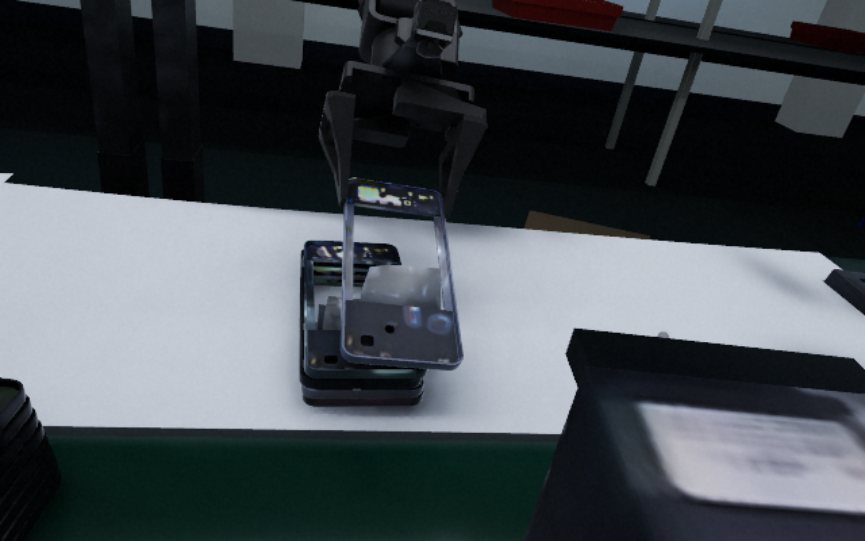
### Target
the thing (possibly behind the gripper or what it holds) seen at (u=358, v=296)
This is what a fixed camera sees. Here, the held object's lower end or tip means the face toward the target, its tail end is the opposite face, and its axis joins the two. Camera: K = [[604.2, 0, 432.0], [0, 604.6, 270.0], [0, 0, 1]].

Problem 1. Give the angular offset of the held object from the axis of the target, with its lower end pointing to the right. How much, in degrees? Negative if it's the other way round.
-6.4
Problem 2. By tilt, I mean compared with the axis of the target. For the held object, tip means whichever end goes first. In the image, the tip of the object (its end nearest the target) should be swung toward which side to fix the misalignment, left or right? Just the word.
right
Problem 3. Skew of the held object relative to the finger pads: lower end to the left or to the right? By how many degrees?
Can't tell exactly from this view: somewhere between 22.0° left and 10.0° right. A closer look or another angle would help.
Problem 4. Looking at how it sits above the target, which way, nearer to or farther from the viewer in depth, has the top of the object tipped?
Toward the viewer
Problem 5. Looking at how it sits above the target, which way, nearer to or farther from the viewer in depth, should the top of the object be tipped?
Away from the viewer
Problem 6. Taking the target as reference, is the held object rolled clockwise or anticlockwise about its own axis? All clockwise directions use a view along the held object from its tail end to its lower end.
clockwise
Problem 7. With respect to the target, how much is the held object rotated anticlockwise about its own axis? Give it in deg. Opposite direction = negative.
-2.3
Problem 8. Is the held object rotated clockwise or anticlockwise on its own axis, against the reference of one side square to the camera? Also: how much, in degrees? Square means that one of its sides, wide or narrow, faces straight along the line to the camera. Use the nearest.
15.7° anticlockwise
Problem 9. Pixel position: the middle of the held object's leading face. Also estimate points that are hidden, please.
(396, 267)
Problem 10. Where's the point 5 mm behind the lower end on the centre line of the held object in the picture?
(398, 263)
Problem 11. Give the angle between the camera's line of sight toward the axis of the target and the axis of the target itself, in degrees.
57.1
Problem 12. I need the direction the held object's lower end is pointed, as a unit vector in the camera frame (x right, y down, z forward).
[-0.26, 0.66, 0.71]
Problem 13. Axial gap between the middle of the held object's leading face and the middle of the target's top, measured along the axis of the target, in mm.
27.9 mm
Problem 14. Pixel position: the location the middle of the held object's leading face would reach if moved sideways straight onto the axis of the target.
(362, 263)
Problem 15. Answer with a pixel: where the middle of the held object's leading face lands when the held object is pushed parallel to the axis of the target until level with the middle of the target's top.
(392, 300)
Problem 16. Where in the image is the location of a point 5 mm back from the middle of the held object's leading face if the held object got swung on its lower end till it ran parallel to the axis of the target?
(397, 261)
